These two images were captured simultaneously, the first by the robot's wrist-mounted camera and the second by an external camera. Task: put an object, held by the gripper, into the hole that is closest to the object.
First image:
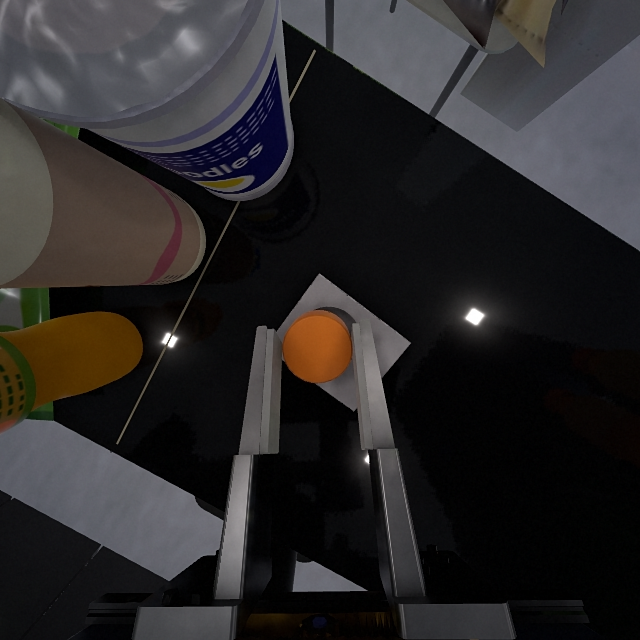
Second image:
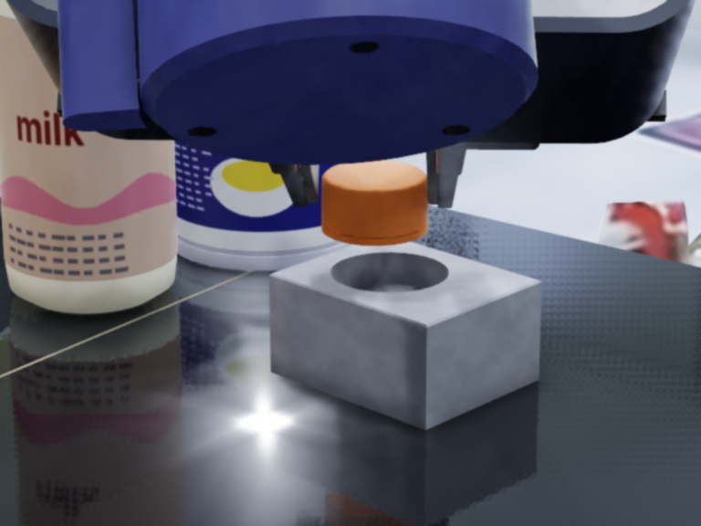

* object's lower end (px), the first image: (318, 341)
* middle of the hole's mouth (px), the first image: (328, 338)
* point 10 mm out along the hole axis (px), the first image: (328, 342)
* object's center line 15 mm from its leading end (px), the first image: (317, 348)
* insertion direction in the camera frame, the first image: [0.04, -0.15, 0.99]
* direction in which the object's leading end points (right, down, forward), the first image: [0.04, -0.15, 0.99]
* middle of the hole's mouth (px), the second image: (389, 271)
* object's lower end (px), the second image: (374, 230)
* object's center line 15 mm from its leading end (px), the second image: (374, 182)
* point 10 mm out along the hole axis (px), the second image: (389, 240)
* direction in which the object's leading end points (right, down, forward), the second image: [0.00, 0.94, 0.33]
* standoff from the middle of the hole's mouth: 12.8 mm
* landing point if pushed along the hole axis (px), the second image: (374, 269)
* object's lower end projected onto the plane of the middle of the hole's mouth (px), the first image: (319, 335)

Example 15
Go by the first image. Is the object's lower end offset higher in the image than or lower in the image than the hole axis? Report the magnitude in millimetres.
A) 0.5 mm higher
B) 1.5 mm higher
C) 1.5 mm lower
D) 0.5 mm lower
B

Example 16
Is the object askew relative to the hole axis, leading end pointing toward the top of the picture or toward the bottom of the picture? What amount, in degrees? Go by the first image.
0°
